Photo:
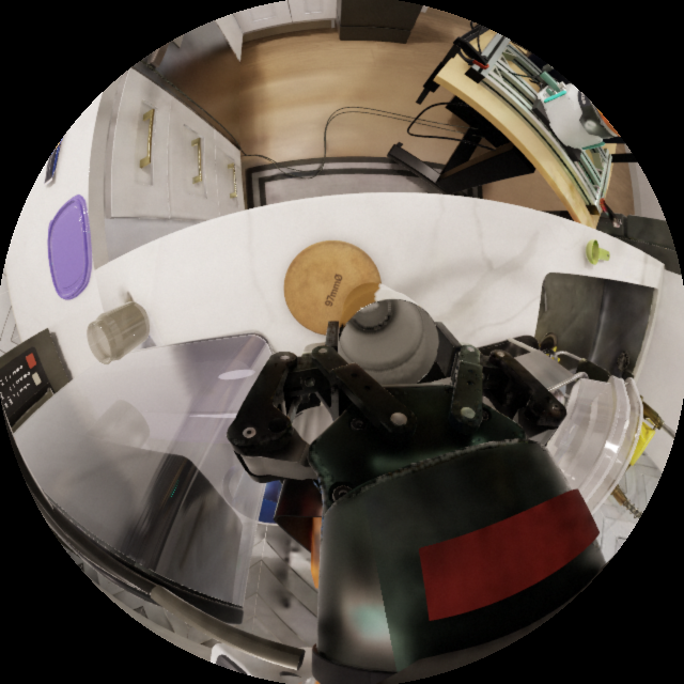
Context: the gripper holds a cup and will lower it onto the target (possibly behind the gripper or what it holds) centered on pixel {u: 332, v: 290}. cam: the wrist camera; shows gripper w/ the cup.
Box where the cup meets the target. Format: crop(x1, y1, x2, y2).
crop(220, 160, 480, 420)
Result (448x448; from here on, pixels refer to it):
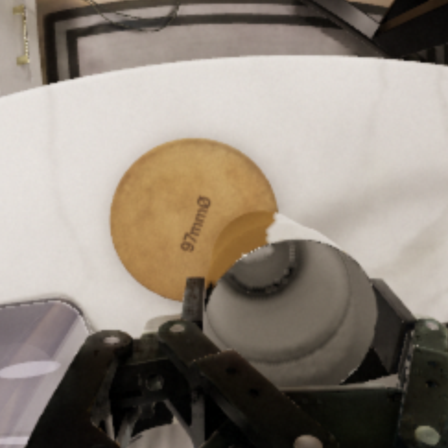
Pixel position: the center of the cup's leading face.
(259, 255)
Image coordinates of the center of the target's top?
(194, 223)
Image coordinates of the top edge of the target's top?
(193, 138)
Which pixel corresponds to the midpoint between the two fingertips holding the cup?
(282, 295)
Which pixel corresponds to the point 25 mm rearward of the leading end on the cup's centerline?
(265, 268)
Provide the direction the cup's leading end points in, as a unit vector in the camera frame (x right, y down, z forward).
[-0.02, -0.40, 0.91]
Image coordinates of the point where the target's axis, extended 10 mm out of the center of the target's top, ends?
(193, 227)
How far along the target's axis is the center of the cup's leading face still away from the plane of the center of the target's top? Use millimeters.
Can't tell exactly from nearly end-on: about 0 to 22 mm. A side view would help.
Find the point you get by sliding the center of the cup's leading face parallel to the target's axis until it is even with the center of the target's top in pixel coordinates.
(258, 253)
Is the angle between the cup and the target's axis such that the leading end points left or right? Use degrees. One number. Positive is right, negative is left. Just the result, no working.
0.7
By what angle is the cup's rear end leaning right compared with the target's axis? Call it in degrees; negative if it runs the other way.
-0.7
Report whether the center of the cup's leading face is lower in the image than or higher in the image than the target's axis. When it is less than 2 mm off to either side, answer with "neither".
Lower
